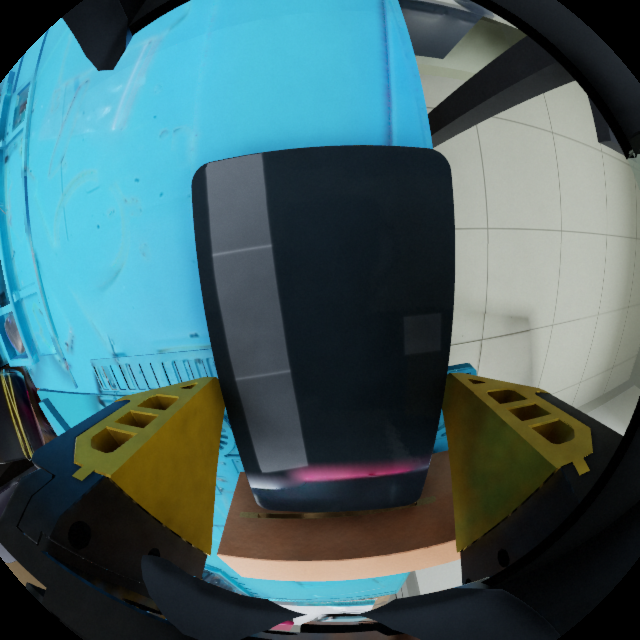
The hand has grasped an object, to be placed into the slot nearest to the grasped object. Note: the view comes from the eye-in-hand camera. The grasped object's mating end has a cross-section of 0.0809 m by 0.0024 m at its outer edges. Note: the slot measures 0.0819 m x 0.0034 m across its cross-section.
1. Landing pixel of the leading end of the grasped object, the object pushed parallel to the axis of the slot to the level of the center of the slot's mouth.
(339, 513)
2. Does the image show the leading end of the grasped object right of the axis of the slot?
yes
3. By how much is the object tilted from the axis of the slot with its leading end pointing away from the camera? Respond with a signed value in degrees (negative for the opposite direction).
-3
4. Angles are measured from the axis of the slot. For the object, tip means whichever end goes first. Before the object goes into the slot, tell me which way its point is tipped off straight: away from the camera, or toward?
Toward
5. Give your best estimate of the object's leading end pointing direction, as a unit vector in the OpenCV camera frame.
[0.06, 0.96, 0.28]
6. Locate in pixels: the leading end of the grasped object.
(338, 510)
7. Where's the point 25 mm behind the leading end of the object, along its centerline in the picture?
(337, 480)
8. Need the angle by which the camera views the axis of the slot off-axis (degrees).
29
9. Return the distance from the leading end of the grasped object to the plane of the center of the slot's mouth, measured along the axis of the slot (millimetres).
3
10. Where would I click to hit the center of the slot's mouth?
(336, 514)
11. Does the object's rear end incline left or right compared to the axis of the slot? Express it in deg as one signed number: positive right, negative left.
5
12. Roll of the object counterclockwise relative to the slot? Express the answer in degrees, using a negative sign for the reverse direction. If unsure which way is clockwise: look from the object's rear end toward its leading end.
-1
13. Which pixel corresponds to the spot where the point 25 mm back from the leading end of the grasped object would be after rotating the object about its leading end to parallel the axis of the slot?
(333, 483)
